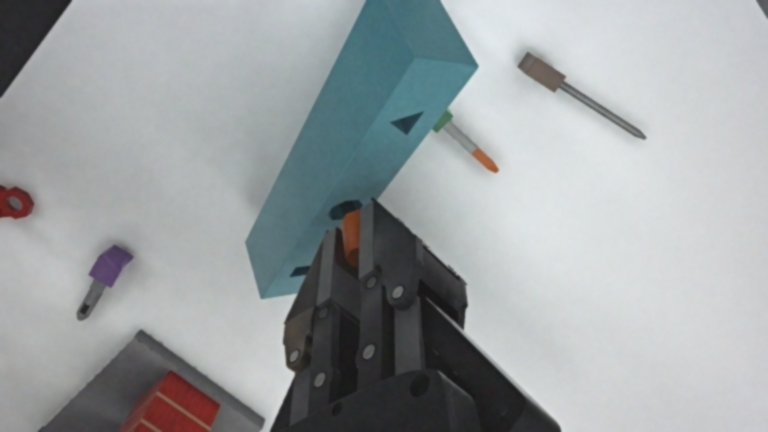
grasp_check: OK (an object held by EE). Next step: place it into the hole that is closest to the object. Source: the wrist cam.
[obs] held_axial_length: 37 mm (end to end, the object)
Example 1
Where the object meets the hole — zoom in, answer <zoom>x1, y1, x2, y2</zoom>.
<zoom>290, 150, 390, 250</zoom>
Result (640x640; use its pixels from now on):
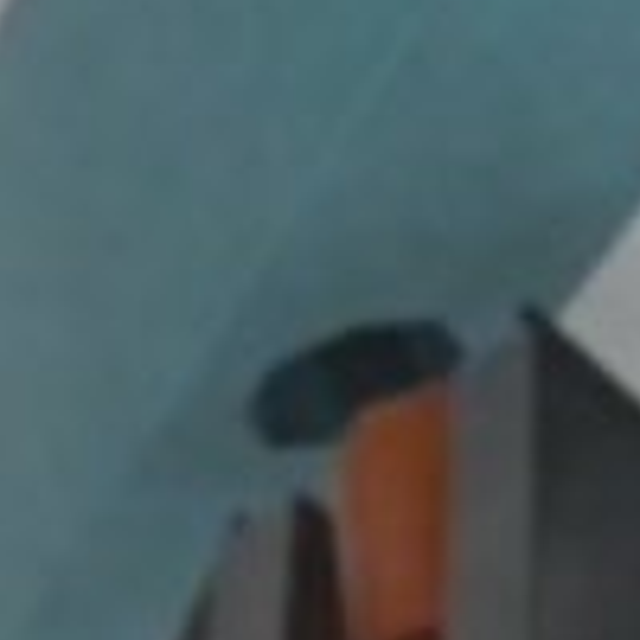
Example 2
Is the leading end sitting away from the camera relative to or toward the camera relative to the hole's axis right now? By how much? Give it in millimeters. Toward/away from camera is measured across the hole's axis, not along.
toward, 10 mm
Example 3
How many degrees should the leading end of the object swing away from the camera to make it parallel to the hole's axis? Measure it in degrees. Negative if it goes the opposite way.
-19
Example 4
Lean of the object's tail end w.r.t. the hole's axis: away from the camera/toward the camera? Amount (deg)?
toward, 19°
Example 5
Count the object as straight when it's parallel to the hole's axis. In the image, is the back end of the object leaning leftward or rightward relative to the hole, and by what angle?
Leftward, 9°
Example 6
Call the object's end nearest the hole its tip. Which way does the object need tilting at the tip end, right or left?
Left
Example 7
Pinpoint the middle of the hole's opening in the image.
(353, 385)
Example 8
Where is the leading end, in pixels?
(436, 455)
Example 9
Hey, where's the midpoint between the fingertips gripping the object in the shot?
(524, 584)
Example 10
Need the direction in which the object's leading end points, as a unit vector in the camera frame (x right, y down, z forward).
[-0.14, -0.71, 0.69]
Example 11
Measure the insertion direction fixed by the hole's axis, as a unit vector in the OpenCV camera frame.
[-0.35, -0.84, 0.42]
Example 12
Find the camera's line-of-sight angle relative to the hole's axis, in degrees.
63°
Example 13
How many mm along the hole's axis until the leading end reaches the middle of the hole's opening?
11 mm
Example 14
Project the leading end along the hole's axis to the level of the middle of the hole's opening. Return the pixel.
(376, 300)
